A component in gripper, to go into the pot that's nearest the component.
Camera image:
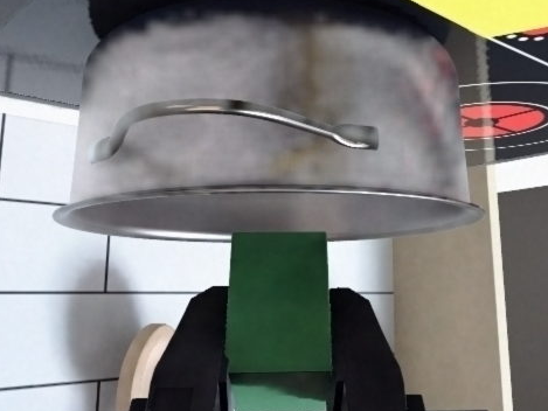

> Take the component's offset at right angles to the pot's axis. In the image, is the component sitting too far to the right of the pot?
Yes

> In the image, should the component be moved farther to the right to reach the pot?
No

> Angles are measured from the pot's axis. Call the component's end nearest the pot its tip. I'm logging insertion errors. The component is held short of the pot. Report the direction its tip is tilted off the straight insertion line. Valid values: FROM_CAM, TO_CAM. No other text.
FROM_CAM

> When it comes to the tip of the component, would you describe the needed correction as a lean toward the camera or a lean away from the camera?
Toward

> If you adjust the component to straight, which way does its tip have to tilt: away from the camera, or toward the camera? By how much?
Toward the camera, 22 degrees
